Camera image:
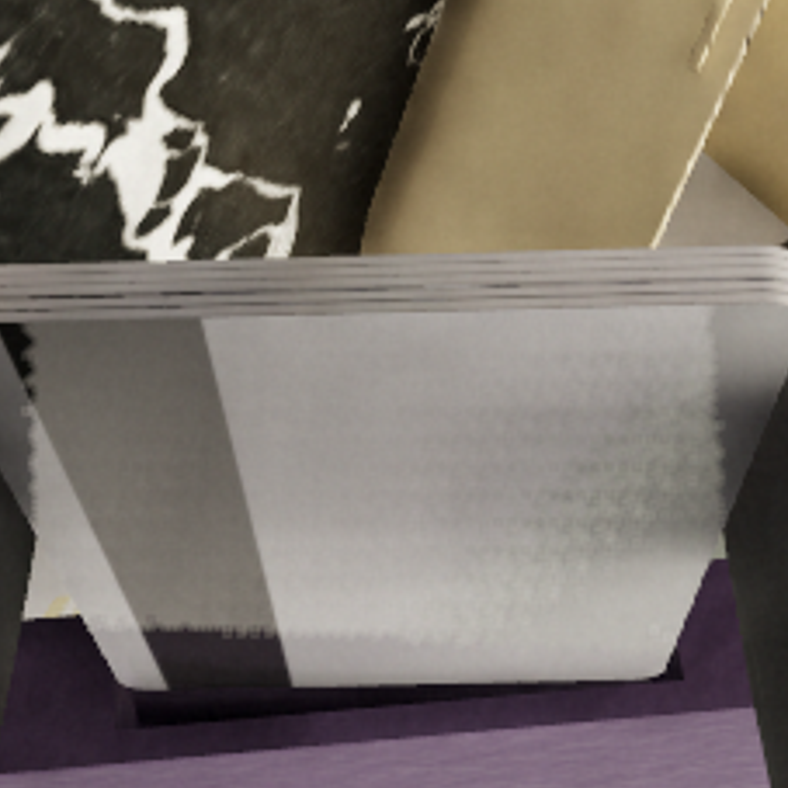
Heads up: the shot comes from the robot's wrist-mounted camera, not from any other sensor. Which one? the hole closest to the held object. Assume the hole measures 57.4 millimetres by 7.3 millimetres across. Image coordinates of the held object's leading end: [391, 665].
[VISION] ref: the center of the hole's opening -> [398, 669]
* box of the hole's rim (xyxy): [115, 611, 684, 730]
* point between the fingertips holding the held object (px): [371, 272]
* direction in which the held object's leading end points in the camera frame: [0.03, 0.52, 0.85]
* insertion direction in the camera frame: [0.03, 0.61, 0.79]
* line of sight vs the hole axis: 21°
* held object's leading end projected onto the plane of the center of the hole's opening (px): [391, 670]
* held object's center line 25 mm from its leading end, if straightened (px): [387, 560]
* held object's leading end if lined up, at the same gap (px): [397, 664]
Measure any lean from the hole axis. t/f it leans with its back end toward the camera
true
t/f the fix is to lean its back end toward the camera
false
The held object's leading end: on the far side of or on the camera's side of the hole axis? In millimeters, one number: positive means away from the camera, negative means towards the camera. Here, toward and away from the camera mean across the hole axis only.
0
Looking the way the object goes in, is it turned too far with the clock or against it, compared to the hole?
With it
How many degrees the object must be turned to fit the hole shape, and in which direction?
4° counterclockwise
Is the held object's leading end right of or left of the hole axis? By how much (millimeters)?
1 mm left
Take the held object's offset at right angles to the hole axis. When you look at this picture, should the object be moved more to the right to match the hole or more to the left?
right
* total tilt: 6°
